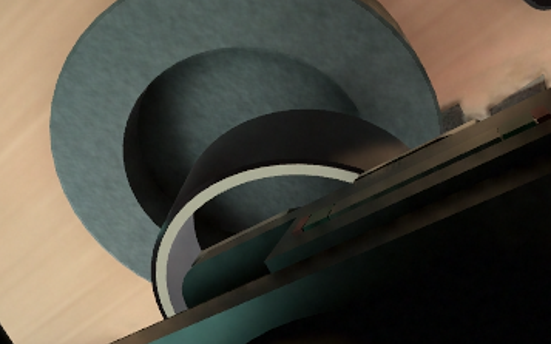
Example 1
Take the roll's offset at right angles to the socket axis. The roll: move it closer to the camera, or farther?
Closer
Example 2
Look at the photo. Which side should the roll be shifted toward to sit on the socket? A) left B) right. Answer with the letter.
A
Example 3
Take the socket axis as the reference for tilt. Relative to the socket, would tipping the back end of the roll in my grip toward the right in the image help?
Yes
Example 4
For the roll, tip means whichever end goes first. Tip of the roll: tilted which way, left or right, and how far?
4° to the right
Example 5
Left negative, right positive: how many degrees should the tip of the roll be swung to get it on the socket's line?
-4°
